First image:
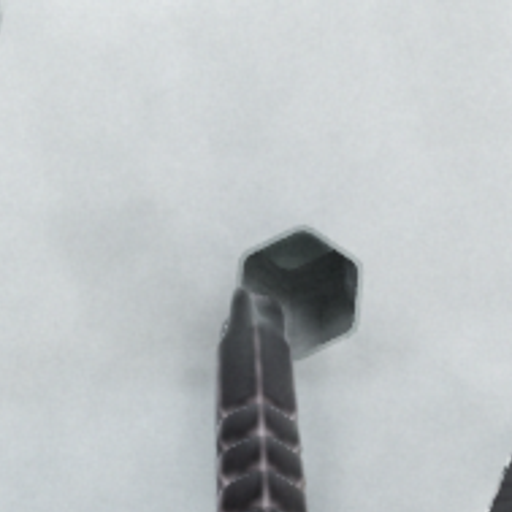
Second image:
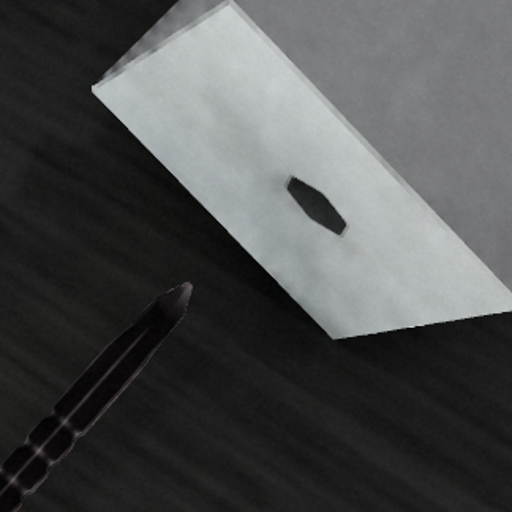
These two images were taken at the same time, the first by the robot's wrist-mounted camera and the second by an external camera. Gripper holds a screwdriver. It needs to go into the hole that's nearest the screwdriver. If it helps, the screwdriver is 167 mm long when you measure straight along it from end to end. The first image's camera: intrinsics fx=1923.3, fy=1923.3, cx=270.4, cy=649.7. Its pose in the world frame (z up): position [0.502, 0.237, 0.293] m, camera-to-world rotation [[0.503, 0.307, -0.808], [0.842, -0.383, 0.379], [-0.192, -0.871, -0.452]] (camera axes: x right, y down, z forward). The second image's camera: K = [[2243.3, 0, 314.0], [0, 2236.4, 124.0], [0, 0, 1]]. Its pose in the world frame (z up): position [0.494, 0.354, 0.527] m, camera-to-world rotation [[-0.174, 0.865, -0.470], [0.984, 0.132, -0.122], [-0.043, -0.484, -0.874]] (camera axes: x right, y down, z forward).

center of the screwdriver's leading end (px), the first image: (249, 298)
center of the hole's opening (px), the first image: (298, 293)
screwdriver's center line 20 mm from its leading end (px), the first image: (255, 402)
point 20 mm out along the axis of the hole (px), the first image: (304, 366)
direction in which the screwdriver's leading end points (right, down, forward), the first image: [-0.03, -0.52, 0.86]
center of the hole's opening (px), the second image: (316, 206)
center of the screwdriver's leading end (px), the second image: (190, 283)
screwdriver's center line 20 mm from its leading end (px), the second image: (92, 393)
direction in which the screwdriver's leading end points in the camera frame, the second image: [0.64, -0.72, 0.28]
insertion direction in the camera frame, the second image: [0.65, -0.68, 0.35]
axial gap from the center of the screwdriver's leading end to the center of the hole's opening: 22.6 mm
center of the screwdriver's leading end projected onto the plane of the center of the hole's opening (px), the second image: (297, 170)
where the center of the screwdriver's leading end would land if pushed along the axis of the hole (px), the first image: (249, 222)
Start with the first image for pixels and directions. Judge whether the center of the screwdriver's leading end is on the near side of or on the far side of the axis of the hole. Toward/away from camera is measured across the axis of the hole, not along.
near side
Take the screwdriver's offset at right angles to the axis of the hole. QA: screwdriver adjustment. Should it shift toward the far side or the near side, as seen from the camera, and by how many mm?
Far side, 6.7 mm
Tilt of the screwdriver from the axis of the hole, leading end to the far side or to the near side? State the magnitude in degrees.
near side, 4°
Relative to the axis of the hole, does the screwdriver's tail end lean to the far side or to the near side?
far side
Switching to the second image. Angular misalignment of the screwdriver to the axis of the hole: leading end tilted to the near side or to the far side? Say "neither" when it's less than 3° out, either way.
near side
